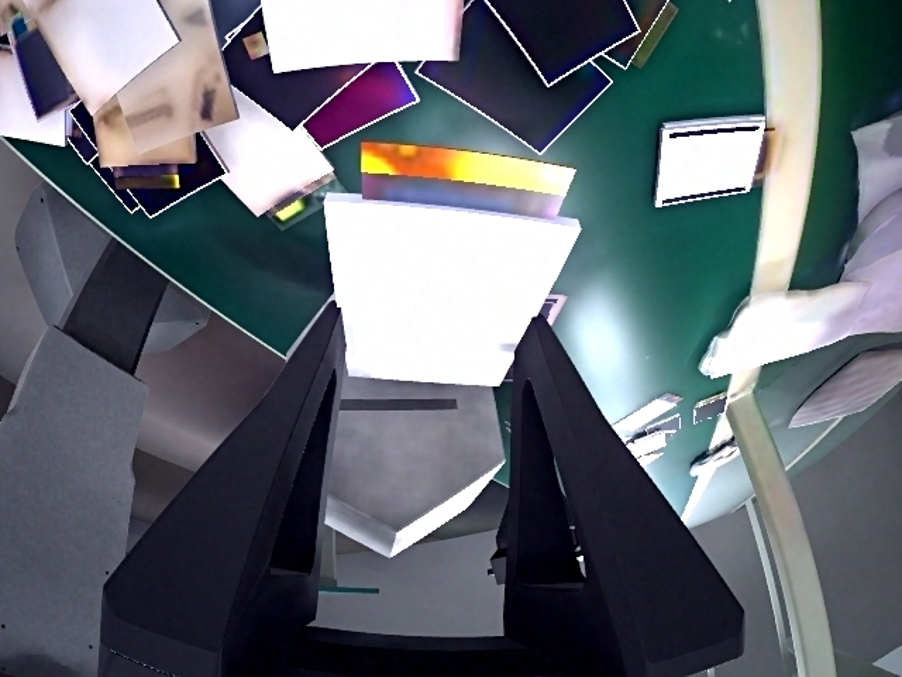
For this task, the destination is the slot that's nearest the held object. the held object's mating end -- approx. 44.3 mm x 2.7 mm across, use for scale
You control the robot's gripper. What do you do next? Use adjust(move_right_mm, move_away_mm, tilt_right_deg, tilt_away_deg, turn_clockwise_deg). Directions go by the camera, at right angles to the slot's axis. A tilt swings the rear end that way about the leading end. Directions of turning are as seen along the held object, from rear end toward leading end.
adjust(-9.5, 0.4, 1, 6, -6)
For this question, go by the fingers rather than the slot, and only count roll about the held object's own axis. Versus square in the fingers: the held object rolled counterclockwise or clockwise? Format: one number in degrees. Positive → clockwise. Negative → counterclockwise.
-1
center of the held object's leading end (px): (424, 377)
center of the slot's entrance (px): (389, 404)
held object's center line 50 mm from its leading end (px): (448, 260)
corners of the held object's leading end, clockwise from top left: (351, 368), (496, 378), (497, 386), (350, 376)
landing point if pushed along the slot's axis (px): (417, 410)
